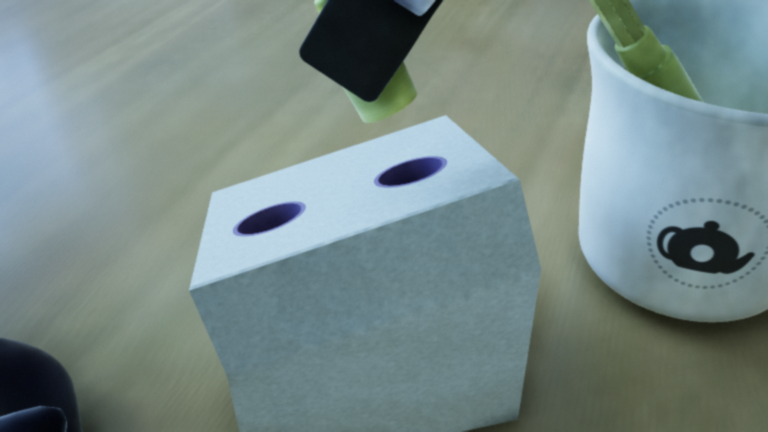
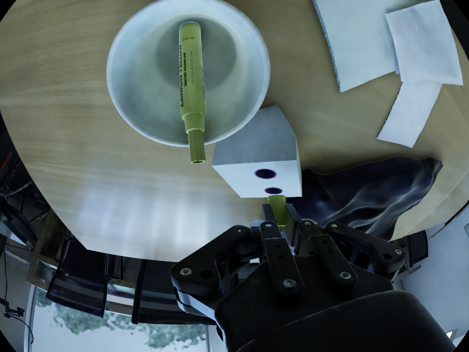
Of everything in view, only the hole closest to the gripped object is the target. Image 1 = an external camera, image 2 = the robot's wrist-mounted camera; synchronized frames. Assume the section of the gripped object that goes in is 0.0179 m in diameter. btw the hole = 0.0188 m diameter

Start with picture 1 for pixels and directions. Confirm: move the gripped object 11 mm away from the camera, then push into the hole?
Not yet. Swing the gripped object's back end 11° right and 4° away from the camera, pivoting on its leading end. Then make that move, and slide it straight in.
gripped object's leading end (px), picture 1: (390, 106)
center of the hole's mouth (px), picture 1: (410, 171)
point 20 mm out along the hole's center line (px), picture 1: (390, 104)
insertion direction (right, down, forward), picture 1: [0.28, 0.89, 0.36]
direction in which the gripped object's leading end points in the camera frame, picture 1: [0.45, 0.80, 0.40]
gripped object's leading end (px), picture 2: (276, 196)
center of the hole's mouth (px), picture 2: (265, 174)
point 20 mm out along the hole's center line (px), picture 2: (264, 193)
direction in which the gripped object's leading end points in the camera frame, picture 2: [0.02, -0.96, 0.28]
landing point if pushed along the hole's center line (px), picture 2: (277, 174)
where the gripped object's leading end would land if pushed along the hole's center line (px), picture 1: (413, 184)
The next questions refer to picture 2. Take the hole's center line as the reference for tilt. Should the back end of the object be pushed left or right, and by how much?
Left, 5°
